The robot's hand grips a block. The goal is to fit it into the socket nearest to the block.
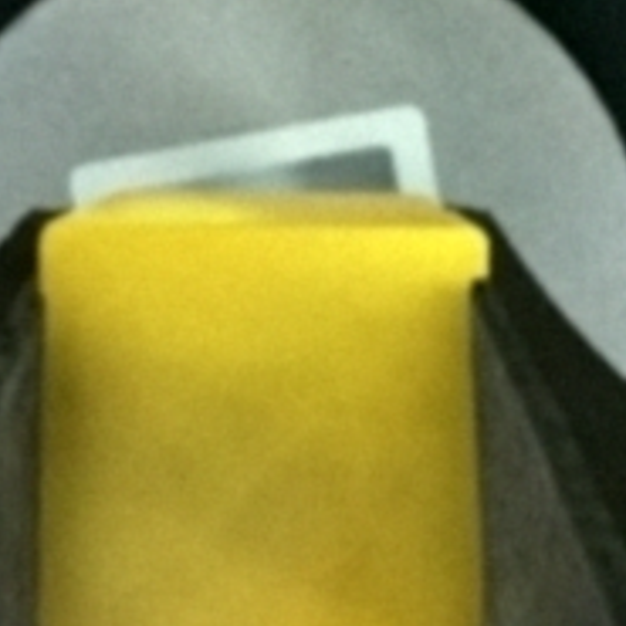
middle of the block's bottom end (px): [270, 350]
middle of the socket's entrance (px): [276, 297]
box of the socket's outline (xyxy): [108, 141, 438, 443]
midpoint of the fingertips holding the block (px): [267, 289]
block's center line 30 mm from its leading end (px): [261, 435]
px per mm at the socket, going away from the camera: 7.1
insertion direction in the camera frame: [0.01, -0.21, 0.98]
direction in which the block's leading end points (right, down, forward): [-0.02, 0.00, 1.00]
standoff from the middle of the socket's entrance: 25.9 mm
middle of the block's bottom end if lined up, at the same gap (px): [267, 389]
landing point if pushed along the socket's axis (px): [279, 265]
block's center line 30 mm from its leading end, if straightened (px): [253, 512]
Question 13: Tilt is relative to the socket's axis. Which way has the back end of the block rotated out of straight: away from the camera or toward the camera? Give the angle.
Toward the camera, 12°
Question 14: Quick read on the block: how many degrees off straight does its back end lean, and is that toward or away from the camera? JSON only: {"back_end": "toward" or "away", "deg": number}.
{"back_end": "toward", "deg": 12}
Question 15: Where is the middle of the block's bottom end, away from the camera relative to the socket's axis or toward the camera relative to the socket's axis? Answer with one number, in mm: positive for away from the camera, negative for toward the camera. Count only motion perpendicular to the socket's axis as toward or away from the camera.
-4.6
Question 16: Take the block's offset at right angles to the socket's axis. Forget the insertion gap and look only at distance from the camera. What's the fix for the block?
Move it away from the camera.
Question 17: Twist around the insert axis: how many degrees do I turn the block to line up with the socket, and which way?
12°, counterclockwise
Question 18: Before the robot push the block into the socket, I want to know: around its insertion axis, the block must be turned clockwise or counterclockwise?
Counterclockwise
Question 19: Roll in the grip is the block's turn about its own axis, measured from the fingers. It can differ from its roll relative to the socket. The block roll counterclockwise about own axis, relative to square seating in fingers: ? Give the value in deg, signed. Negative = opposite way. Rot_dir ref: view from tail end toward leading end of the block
-1
